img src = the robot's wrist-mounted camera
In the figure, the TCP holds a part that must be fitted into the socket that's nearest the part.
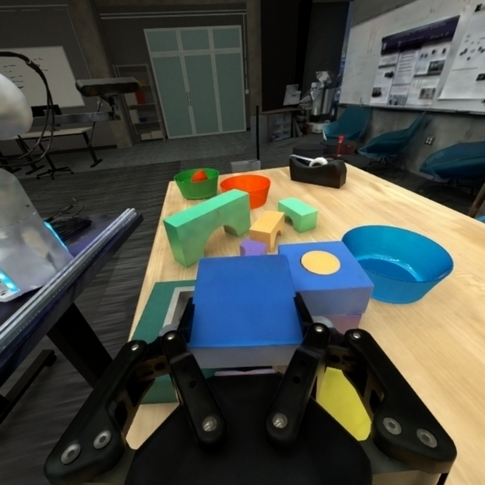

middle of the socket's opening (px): x=211, y=318
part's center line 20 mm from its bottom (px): x=244, y=305
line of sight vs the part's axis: 29 degrees
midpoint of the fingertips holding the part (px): x=244, y=298
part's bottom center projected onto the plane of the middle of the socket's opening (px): x=247, y=337
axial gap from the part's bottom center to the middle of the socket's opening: 27 mm
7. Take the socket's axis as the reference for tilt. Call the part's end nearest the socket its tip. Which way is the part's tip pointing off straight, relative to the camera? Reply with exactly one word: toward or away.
away
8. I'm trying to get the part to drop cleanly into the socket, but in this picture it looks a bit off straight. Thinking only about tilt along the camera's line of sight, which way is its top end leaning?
Toward the camera
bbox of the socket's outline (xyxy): [160, 286, 253, 361]
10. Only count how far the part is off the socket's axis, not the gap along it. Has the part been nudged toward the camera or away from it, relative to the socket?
Toward it
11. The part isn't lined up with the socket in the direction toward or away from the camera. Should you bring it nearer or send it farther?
Farther
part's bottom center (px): x=245, y=318
